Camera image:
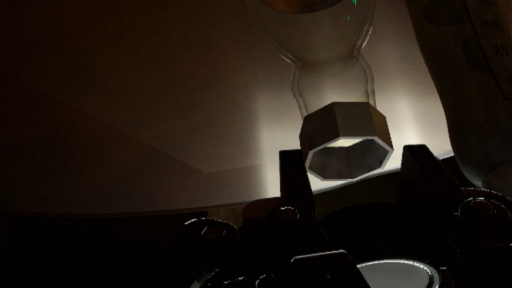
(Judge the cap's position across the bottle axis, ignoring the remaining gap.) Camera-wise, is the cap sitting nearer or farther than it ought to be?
nearer
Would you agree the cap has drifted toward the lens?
Yes
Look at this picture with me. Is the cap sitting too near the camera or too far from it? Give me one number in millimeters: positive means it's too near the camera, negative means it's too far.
+7.3 mm
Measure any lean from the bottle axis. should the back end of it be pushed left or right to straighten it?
left
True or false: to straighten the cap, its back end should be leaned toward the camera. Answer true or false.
false
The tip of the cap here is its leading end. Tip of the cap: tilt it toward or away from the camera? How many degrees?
Toward, 8.3°
